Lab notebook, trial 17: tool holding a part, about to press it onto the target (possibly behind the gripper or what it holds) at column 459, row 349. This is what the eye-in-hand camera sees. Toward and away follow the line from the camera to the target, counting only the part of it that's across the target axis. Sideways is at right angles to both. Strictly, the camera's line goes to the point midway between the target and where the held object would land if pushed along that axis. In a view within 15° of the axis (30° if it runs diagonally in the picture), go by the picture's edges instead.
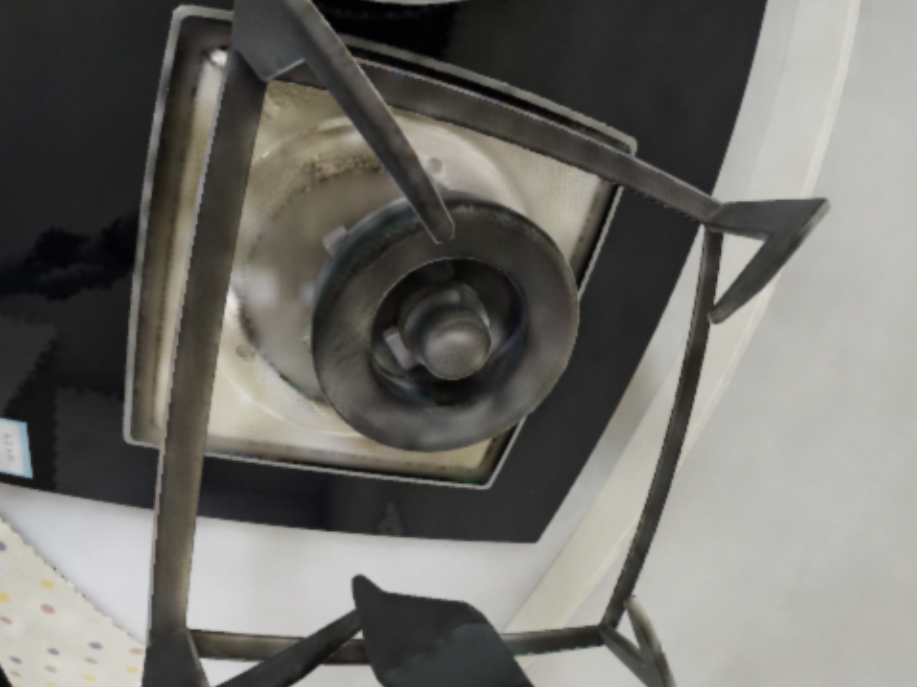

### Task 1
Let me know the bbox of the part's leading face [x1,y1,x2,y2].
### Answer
[145, 32, 725, 651]
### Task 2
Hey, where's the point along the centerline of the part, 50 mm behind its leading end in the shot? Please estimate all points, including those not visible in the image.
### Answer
[564, 456]
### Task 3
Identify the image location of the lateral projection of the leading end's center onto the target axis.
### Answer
[495, 410]
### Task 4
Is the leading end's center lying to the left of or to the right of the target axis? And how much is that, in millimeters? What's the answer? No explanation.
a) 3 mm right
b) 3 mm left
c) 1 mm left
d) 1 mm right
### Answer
b
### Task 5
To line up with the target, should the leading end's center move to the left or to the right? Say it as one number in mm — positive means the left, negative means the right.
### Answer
-3
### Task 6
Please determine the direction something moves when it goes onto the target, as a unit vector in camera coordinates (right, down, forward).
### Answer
[-0.08, -0.52, 0.85]
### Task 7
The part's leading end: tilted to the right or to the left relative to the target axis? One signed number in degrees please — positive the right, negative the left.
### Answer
-16.1
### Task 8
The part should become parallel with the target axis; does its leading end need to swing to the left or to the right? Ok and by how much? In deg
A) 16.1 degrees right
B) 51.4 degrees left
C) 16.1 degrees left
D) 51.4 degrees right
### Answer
A
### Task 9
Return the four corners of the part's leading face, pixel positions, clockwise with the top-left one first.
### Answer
[232, 32], [725, 205], [609, 644], [145, 651]
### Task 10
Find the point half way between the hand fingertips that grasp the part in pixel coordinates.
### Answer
[248, 662]
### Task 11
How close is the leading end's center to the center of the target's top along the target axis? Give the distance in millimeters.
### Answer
46 mm
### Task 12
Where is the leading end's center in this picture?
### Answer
[486, 413]
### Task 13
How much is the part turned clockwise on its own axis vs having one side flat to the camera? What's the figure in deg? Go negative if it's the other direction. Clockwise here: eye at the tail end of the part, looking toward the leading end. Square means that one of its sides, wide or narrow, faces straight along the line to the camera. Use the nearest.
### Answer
-17.9
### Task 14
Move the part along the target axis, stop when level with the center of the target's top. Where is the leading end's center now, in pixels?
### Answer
[451, 352]
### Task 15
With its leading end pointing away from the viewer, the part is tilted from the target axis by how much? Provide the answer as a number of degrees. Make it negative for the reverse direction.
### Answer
13.4
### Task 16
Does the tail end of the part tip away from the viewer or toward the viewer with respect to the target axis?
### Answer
Toward
